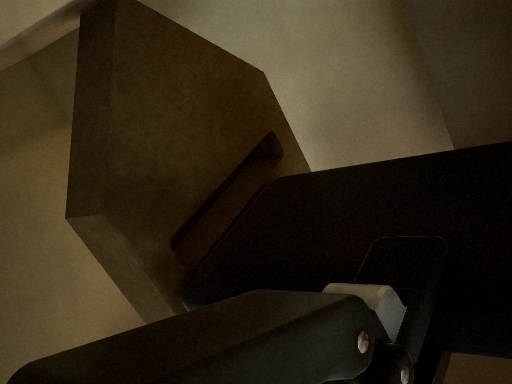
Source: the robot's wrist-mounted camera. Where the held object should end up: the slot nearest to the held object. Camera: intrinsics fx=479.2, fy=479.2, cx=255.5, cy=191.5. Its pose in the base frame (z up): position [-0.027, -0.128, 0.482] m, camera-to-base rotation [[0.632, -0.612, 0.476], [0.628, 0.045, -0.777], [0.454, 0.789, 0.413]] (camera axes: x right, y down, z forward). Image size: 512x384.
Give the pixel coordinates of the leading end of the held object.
[234, 240]
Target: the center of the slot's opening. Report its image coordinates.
[235, 193]
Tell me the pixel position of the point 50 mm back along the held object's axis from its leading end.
[328, 235]
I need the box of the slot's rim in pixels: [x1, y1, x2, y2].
[171, 134, 282, 266]
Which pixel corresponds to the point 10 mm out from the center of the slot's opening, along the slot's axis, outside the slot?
[251, 191]
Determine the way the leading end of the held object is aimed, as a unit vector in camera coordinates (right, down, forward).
[-0.74, 0.10, 0.66]
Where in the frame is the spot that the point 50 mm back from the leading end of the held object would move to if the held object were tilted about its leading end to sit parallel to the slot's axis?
[329, 236]
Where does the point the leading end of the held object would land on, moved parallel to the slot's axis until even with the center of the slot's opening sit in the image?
[229, 240]
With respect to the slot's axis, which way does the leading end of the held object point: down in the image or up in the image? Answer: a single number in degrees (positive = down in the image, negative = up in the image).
0.6
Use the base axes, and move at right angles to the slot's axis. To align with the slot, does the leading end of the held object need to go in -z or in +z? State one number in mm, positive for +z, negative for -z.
-13.2
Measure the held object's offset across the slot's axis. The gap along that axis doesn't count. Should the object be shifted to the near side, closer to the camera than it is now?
No
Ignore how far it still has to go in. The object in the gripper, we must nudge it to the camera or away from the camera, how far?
Away from the camera, 6.3 mm.
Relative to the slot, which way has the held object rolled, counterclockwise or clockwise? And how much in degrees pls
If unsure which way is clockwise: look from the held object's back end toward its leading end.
clockwise, 0.4°
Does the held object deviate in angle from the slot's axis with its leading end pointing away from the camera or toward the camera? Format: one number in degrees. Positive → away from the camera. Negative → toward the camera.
0.6
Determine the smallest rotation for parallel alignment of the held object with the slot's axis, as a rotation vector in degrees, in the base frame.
[1, 0, 0]
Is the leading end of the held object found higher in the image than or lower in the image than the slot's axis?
lower
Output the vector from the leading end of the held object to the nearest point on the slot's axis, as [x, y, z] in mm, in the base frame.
[17.2, -3.8, -13.2]
